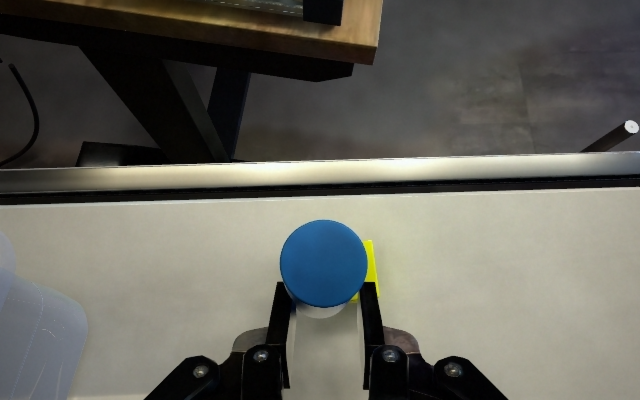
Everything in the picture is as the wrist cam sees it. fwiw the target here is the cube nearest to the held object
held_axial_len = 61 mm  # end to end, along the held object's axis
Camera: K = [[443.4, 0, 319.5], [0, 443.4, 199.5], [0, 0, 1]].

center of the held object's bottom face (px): (319, 285)
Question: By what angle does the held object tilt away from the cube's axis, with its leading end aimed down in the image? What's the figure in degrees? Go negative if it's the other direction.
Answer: 1
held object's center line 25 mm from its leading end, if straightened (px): (321, 279)
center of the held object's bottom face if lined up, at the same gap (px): (347, 270)
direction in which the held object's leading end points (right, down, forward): [-0.04, 0.31, 0.95]
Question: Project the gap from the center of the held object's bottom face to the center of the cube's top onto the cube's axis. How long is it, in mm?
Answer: Hard to tell from nearly end-on: roughly 0 to 15 mm. A side view would help.
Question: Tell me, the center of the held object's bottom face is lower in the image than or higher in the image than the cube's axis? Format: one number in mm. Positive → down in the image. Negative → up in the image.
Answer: 7
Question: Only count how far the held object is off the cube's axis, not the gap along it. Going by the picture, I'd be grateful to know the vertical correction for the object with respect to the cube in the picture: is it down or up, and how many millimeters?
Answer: Up, 7 mm
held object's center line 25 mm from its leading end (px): (321, 277)
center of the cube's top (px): (347, 271)
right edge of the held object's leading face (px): (351, 285)
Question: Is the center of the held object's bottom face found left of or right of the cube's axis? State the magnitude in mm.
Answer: 14 mm left
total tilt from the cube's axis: 1 degree
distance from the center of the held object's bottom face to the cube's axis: 15 mm
